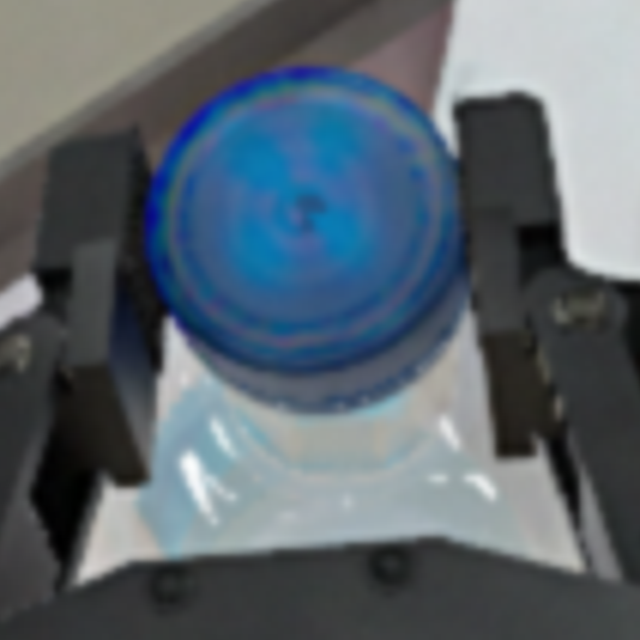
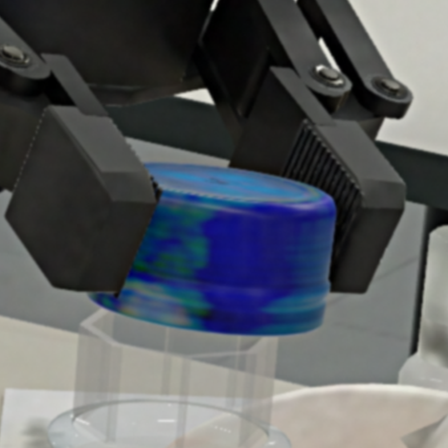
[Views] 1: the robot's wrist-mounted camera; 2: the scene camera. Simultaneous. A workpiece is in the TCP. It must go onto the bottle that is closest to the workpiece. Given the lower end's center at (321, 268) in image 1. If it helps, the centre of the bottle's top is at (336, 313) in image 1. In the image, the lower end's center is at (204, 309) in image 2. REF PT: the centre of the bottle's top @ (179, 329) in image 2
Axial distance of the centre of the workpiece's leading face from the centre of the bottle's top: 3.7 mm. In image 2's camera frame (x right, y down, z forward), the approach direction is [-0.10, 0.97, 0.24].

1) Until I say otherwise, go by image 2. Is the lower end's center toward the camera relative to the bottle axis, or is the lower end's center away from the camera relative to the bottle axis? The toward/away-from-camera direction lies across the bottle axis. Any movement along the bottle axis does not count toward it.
toward
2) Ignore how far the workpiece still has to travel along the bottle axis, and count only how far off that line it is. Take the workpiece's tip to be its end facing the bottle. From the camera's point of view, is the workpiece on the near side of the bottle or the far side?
The near side.
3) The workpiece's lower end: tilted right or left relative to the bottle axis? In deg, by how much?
3° left
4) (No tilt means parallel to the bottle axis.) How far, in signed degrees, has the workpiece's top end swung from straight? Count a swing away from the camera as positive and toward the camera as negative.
+5°
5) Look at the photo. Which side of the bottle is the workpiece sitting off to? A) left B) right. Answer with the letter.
B
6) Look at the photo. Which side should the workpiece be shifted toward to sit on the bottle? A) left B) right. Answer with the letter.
A
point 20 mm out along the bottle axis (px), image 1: (332, 239)
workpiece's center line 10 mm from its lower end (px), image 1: (310, 235)
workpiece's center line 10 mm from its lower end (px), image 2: (214, 235)
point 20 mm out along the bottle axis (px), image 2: (192, 182)
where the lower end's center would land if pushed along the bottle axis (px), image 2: (202, 336)
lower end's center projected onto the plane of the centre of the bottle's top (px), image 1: (322, 281)
